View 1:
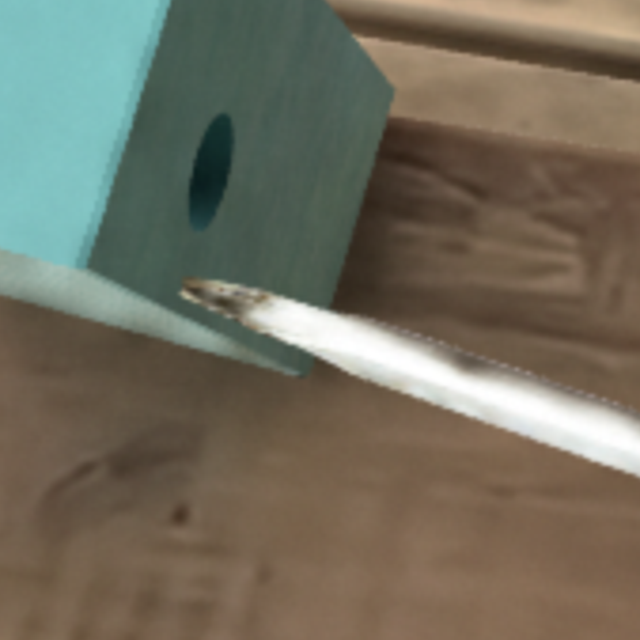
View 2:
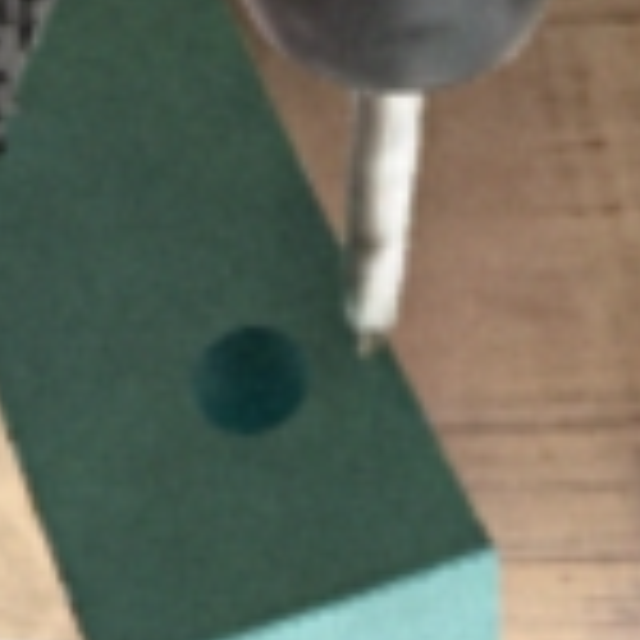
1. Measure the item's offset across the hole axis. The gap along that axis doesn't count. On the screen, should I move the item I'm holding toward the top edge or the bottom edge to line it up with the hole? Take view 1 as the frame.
top

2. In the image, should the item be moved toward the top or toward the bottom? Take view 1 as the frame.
Top

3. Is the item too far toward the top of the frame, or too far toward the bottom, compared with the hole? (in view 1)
Too far toward the bottom

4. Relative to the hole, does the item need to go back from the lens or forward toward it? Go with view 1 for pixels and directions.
Back from the lens, 2.2 mm.

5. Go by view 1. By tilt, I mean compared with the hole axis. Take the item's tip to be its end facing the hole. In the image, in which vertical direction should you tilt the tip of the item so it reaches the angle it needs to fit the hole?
Down

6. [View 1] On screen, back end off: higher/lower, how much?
Lower, 4°

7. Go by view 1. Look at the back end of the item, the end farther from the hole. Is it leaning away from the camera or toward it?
Toward it

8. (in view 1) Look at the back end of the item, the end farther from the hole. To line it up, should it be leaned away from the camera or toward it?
Away

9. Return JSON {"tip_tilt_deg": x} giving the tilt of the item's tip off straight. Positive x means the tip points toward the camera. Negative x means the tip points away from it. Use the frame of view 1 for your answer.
{"tip_tilt_deg": -4}
